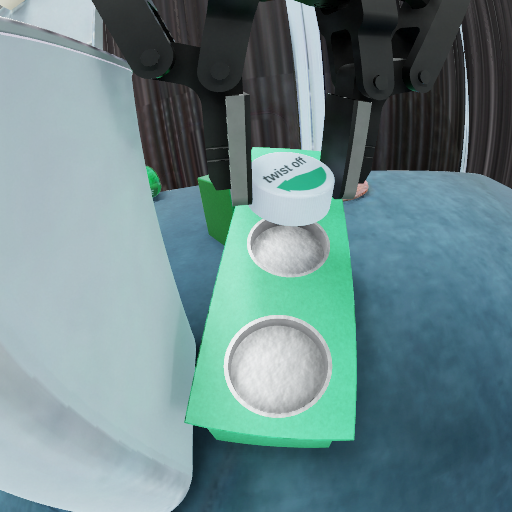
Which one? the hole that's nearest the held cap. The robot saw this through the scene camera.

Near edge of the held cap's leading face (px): (286, 226)
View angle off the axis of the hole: 40.1°
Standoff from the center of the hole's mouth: 22.6 mm
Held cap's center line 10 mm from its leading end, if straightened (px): (289, 177)
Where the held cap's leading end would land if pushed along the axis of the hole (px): (285, 235)

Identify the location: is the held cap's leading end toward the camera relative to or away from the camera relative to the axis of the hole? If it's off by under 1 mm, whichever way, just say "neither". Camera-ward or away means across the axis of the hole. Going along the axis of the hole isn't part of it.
Away

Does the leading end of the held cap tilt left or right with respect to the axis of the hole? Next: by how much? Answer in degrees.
Left, 2.9°

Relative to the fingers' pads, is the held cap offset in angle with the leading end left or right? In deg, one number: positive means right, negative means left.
-0.1

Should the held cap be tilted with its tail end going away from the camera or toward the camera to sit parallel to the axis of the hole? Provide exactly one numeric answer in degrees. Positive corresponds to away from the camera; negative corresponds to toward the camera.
-4.0
